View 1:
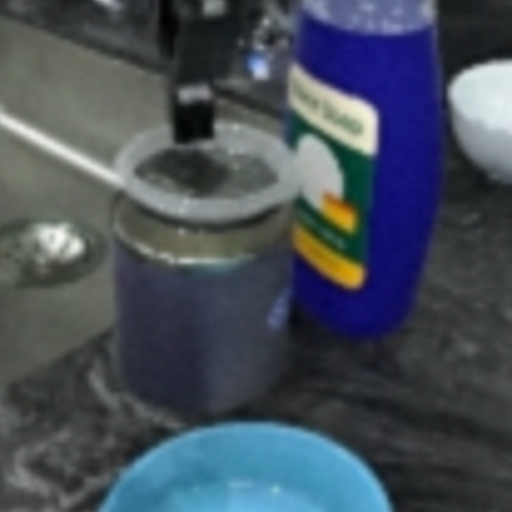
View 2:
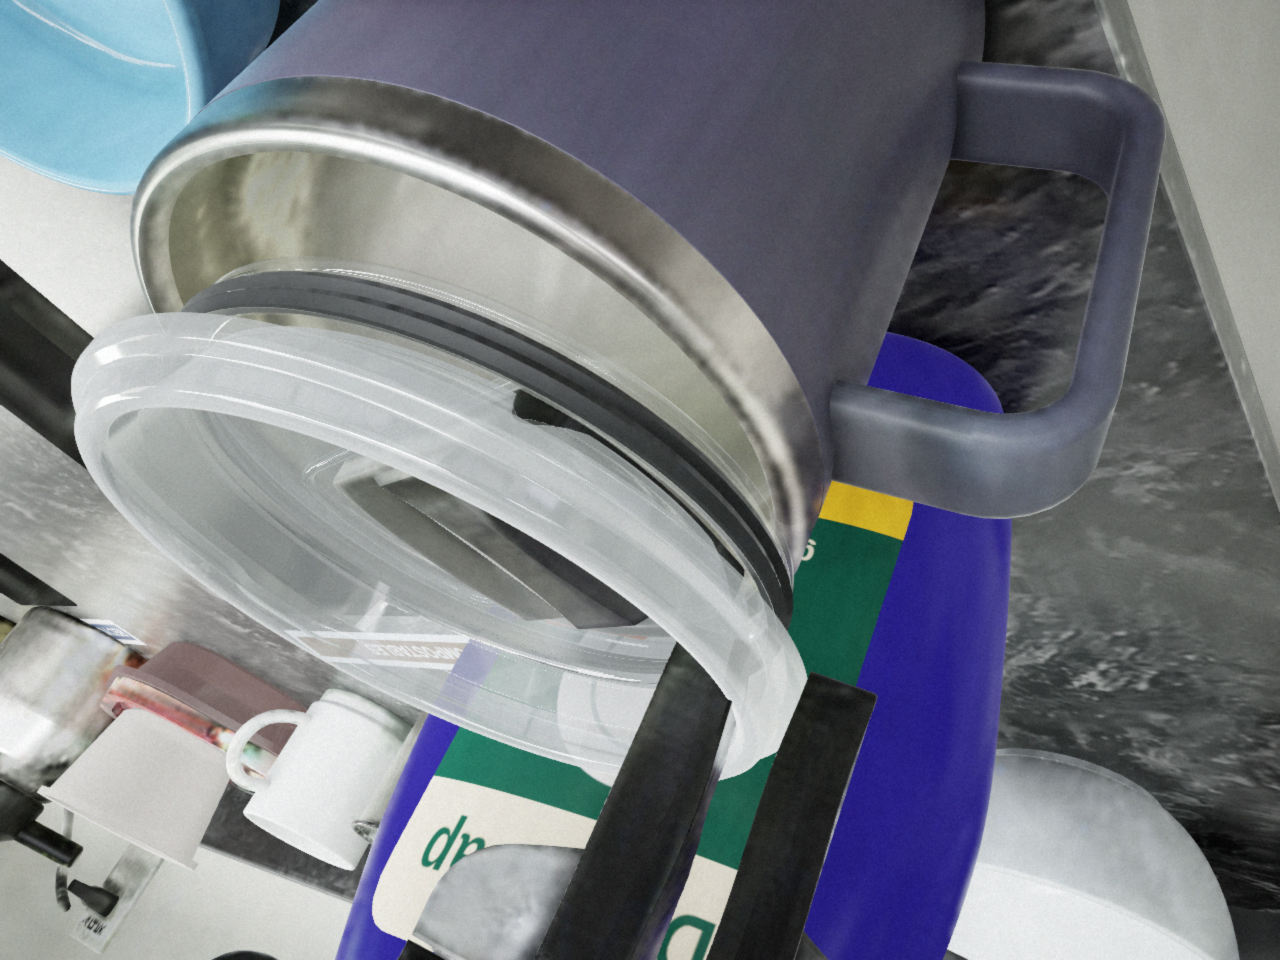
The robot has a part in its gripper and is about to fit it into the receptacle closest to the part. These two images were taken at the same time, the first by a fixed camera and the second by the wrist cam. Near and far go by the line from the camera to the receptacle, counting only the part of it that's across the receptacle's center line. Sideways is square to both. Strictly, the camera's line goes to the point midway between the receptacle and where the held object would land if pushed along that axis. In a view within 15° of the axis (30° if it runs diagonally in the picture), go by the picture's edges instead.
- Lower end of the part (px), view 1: (206, 193)
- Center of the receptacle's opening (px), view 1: (203, 206)
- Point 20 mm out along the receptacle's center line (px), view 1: (203, 171)
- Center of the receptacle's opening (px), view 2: (454, 441)
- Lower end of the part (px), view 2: (490, 489)
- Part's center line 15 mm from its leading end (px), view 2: (434, 593)
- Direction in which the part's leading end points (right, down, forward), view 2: [0.36, -0.80, 0.47]
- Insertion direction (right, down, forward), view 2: [0.39, -0.77, 0.51]
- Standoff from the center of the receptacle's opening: 3 mm
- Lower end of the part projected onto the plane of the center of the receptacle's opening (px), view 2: (502, 469)
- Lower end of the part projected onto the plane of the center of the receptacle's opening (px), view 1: (206, 199)

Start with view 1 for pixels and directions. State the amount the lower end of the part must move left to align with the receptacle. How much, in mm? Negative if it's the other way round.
1

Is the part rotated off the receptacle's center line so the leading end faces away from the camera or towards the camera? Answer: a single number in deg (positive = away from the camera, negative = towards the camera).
-2

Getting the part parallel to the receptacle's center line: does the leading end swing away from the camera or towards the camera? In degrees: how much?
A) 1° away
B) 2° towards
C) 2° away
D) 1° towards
C

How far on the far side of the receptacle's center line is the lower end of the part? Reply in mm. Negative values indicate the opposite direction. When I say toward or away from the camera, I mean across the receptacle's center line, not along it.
7

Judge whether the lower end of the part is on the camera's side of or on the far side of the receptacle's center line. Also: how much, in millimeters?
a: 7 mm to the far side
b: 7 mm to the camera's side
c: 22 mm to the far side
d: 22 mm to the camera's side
a

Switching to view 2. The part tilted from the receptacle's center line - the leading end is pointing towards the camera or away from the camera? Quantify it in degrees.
Towards, 2°
